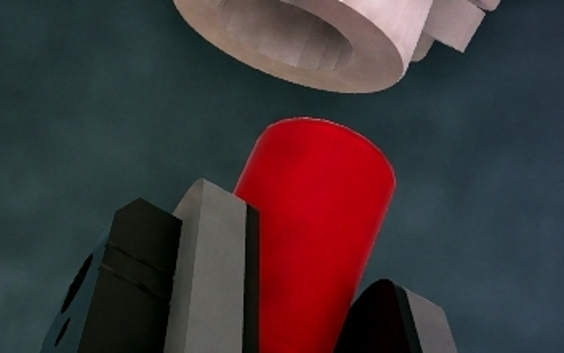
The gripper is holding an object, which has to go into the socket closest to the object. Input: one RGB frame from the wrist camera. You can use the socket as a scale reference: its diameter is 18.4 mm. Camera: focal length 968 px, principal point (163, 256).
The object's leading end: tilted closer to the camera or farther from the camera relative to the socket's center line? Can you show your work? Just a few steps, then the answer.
If it were straight, the object would be seen about 74° from end-on
It's seen about 58° from end-on
Its rear end leans 74 - 58 = 16° closer to the camera, so its leading end points farther from the camera
=> farther
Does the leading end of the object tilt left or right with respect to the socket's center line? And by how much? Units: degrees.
2° right
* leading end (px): (328, 159)
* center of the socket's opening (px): (285, 34)
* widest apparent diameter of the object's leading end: 144 px
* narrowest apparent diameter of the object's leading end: 77 px
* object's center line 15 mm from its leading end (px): (285, 261)
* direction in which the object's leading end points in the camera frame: [0.40, -0.83, 0.39]
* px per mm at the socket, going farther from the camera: 3.1
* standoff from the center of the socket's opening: 13.3 mm
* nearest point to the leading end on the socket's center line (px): (246, 129)
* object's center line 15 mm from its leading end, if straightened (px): (283, 272)
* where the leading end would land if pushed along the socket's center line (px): (365, 62)
